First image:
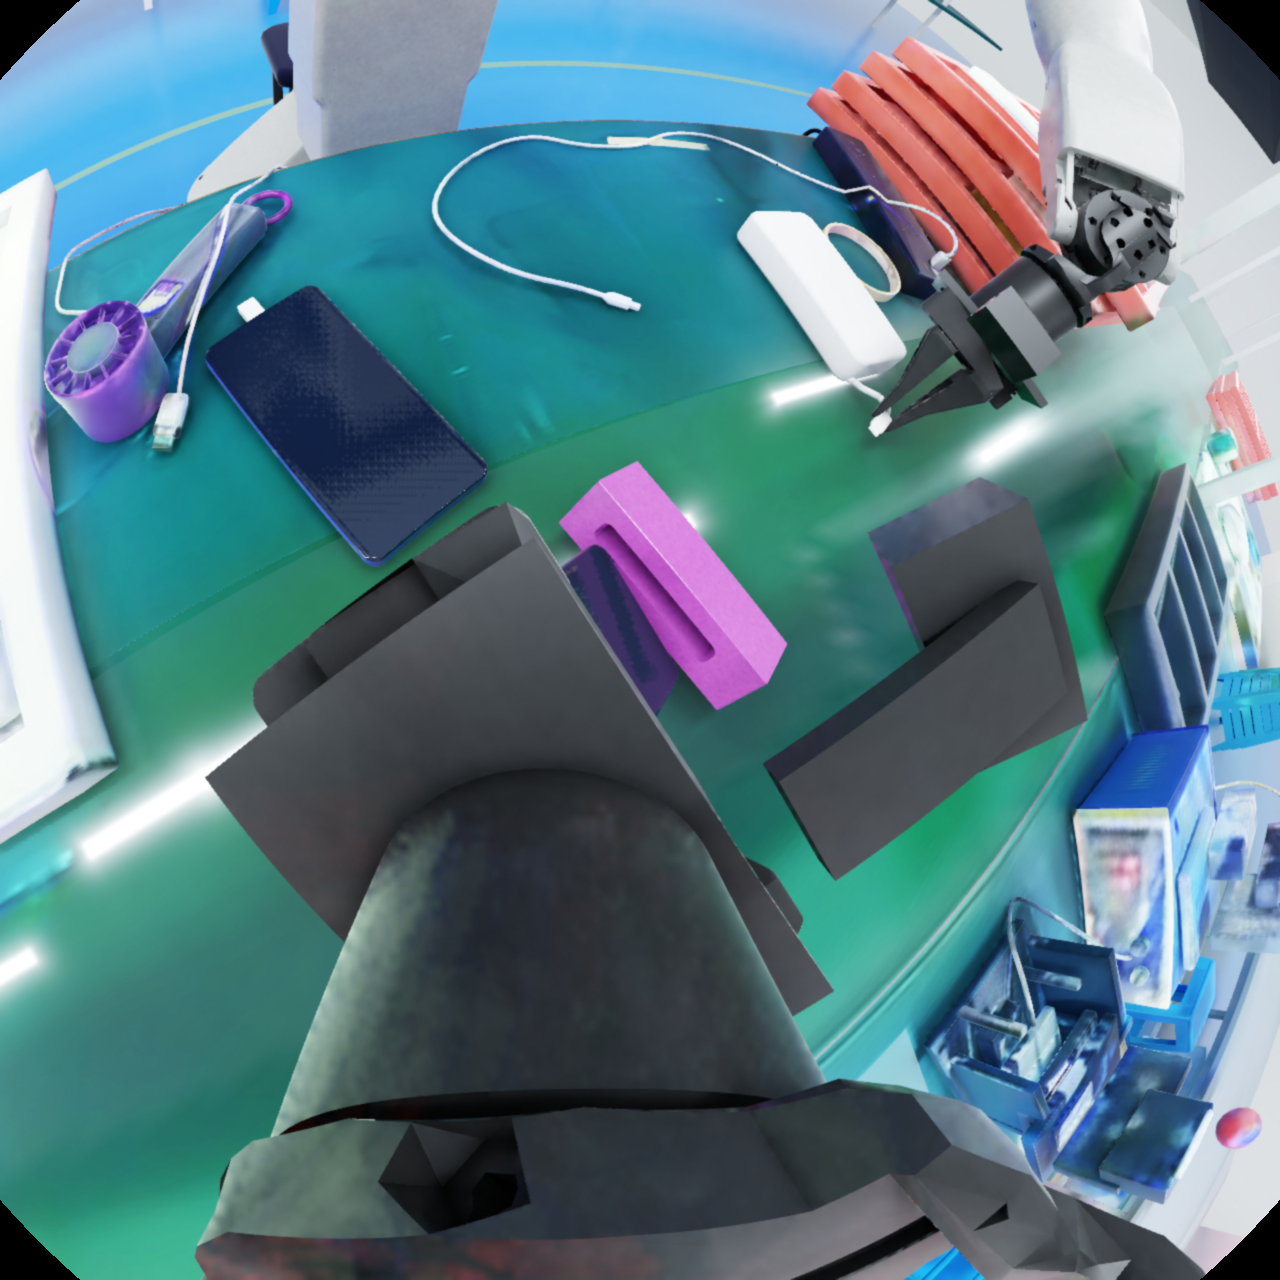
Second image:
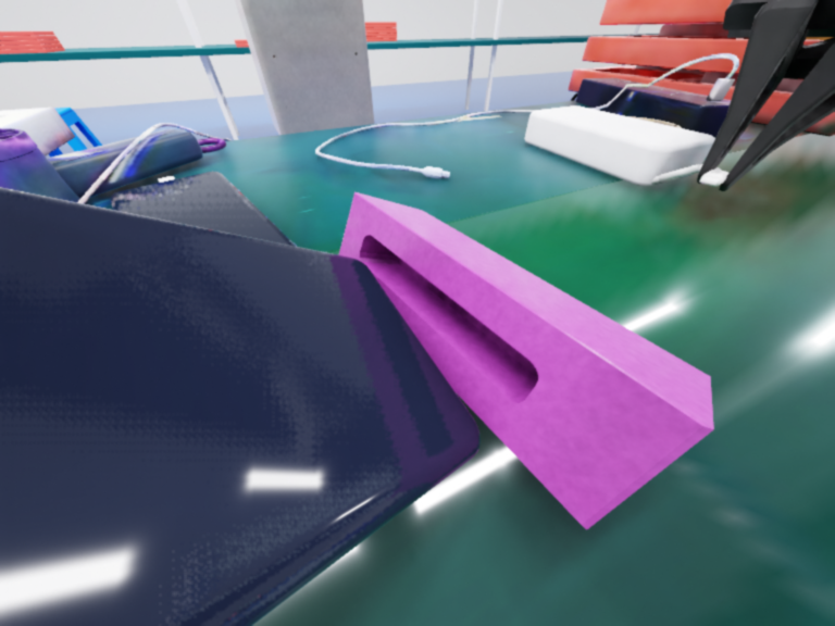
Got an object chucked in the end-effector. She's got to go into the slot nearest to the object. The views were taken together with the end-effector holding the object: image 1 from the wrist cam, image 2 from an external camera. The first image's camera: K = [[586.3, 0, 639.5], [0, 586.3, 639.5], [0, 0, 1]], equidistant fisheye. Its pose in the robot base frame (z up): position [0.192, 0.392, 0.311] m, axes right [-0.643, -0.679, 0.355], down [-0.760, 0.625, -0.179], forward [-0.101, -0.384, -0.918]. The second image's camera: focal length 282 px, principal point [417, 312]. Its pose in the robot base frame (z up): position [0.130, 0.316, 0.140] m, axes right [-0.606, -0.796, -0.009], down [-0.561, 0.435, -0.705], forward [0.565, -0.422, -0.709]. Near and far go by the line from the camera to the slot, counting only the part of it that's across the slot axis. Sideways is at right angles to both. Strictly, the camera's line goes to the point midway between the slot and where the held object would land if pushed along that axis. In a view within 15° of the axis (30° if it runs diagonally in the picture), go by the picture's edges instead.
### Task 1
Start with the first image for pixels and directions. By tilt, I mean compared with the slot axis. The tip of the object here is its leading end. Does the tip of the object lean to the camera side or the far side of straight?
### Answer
It leans to the far side, by 6.5°.

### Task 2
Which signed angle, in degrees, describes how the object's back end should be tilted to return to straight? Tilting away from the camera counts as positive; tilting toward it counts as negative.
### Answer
+6.5°

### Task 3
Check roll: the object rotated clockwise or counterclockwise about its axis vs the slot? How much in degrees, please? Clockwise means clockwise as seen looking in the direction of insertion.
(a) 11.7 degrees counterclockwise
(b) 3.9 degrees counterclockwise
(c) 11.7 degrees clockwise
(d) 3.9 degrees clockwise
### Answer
c

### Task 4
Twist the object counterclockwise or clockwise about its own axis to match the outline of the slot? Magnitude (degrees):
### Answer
Counterclockwise, 11.7 degrees

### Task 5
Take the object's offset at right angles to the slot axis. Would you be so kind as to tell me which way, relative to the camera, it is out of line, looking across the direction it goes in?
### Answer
Away from the camera

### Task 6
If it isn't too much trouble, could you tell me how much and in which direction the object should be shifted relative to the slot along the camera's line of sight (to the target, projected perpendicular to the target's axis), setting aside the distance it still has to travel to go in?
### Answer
14 mm toward the camera
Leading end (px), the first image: [636, 612]
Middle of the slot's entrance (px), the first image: [655, 593]
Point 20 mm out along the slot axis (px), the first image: [634, 613]
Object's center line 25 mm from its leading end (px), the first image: [615, 636]
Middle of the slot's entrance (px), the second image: [424, 299]
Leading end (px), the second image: [408, 340]
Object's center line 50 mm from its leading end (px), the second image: [219, 357]
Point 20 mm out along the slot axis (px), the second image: [368, 302]
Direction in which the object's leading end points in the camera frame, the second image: [0.65, 0.01, 0.76]
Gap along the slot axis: 1 mm
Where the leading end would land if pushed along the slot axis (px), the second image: [411, 339]
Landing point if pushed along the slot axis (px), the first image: [637, 611]

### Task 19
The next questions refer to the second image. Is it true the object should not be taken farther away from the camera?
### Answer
Yes

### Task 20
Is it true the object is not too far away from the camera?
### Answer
No

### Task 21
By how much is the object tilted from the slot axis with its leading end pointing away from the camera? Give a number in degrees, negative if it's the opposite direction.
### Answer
5.7

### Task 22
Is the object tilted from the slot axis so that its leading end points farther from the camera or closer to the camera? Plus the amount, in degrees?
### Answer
Farther, 5.7 degrees
